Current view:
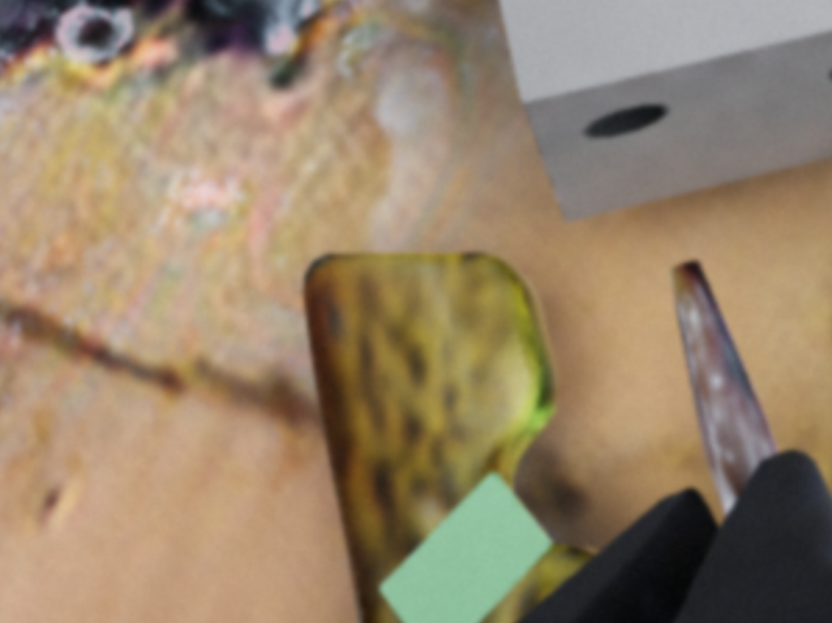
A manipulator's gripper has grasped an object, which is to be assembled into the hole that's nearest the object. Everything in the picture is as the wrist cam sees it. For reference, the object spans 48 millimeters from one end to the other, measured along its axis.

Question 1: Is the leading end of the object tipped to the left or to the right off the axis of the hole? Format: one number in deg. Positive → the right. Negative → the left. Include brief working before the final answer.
Leading end at (683, 264)
10 mm back along its center line: (719, 381)
If it were straight, that would be at (713, 385)
The difference has a component of 5.9 px to the right
At about 12.62 px/mm, that's 5.9 / 12.62 = 0.5 mm
Its back end leans asin(0.5 / 10) = 3° that way, so its leading end points to the left
=> -3
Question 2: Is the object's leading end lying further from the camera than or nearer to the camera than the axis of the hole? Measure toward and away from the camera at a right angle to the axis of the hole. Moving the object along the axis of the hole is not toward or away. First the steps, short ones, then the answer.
Leading end at (683, 264), hole at (626, 121)
Gap along the axis ≈ 13.9 mm
Pushed straight in, it lands at (644, 109)
Its miss has a component of 7.1 px nearer to the camera
Scale that way ≈ 3.56 px/mm
Offset = 7.1 / 3.56 = 2.0 mm
=> Nearer
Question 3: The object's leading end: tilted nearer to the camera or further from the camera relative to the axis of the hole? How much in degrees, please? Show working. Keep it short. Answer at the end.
Leading end at (683, 264)
10 mm back along its center line: (719, 381)
If it were straight, that would be at (713, 385)
The difference has a component of 1.8 px nearer to the camera
At about 1.37 px/mm, that's 1.8 / 1.37 = 1.3 mm
Its back end leans asin(1.3 / 10) = 7° that way, so its leading end points further from the camera
=> Further, 7°
